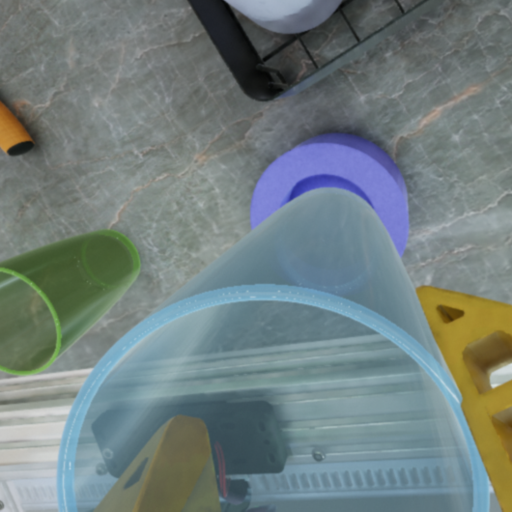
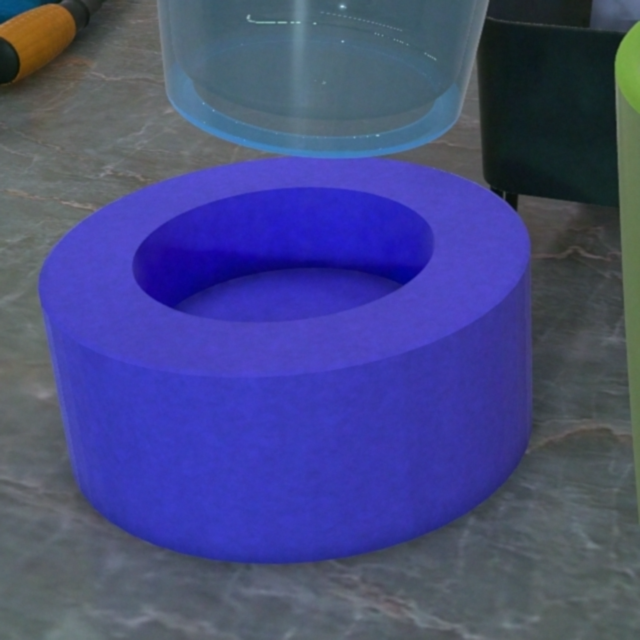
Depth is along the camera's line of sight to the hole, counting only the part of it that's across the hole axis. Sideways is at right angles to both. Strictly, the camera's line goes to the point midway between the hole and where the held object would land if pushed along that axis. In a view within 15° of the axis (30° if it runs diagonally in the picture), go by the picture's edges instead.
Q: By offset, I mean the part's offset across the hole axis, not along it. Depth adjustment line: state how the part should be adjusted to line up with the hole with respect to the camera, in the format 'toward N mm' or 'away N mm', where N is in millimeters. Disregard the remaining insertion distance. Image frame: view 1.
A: away 9.3 mm

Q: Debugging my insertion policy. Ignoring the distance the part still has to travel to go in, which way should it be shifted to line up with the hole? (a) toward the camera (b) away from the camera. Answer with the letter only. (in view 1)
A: b

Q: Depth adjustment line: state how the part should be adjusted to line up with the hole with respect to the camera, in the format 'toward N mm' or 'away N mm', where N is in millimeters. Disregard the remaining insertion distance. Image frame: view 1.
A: away 9.3 mm

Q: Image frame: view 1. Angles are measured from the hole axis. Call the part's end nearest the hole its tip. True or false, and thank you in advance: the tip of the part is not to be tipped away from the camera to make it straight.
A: True

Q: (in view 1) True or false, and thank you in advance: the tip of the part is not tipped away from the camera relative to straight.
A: False

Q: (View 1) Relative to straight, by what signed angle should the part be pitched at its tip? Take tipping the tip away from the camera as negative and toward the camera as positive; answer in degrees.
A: +8°

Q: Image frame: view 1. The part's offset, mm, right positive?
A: 6.7 mm

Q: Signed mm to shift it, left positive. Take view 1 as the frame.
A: 6.7 mm

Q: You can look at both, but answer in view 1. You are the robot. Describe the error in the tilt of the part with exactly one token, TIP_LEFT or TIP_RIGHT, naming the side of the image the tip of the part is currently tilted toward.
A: TIP_LEFT

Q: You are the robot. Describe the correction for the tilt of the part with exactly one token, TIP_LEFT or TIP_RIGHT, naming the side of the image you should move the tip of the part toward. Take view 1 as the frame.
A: TIP_RIGHT
